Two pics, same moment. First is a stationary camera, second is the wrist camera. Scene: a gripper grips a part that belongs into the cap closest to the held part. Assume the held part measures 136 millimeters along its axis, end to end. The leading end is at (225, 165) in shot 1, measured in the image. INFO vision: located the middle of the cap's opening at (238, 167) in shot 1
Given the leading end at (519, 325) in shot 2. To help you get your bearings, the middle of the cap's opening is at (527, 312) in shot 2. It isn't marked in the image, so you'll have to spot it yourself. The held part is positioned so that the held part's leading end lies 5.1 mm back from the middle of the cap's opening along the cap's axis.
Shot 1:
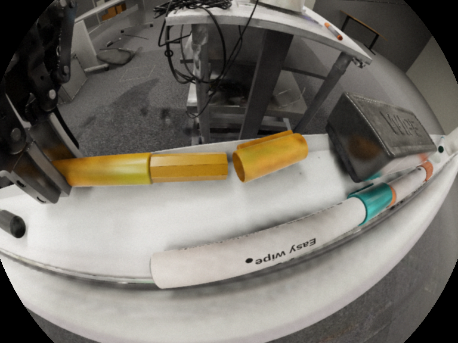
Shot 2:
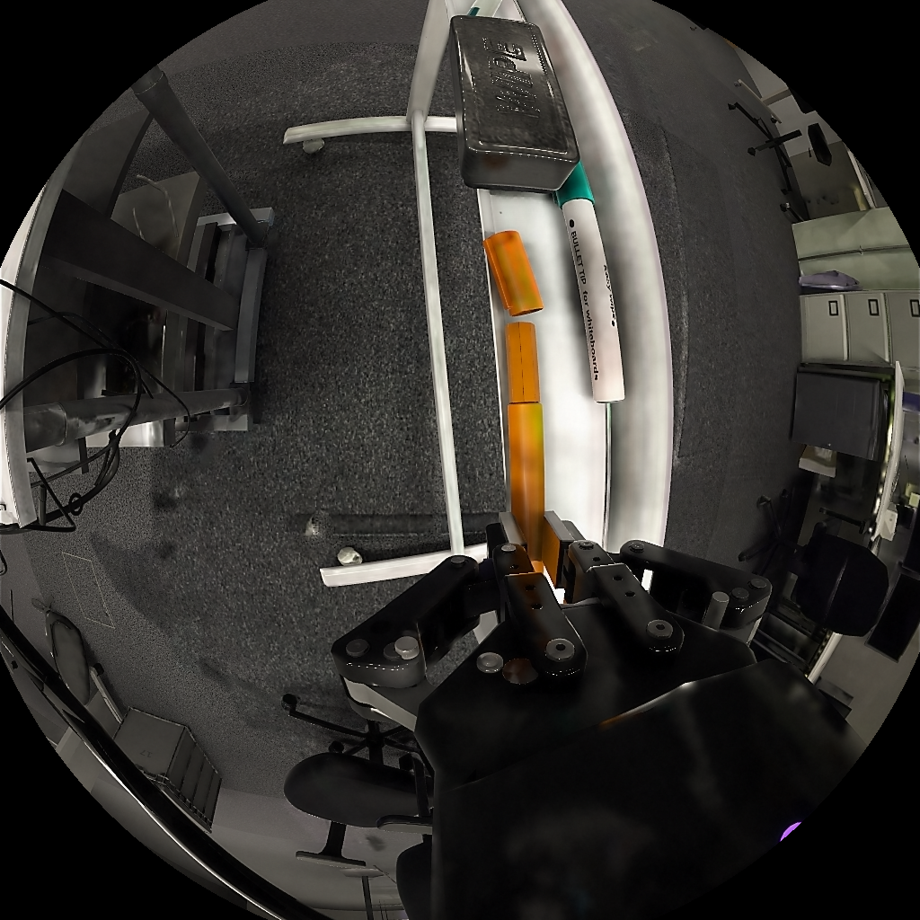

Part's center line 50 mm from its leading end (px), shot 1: (126, 169)
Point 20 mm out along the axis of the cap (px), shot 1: (198, 180)
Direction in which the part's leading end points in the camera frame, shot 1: [0.98, -0.04, 0.21]
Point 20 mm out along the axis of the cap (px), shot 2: (538, 354)
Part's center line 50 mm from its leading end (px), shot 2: (526, 434)
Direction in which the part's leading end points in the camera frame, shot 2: [-0.05, -0.99, -0.12]
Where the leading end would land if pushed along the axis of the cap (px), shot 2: (516, 315)
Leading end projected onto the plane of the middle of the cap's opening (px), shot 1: (234, 162)
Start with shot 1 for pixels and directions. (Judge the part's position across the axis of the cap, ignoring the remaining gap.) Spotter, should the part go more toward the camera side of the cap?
Yes
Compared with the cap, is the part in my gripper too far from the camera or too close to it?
It's too far from the camera.
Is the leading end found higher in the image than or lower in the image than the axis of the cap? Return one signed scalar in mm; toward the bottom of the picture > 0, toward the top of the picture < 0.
-3
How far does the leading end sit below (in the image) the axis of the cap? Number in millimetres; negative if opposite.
-3
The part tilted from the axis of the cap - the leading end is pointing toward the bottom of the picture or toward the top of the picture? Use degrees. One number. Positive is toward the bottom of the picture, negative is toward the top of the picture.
16
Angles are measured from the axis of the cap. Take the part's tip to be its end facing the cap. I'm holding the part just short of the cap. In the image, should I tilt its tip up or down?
Up
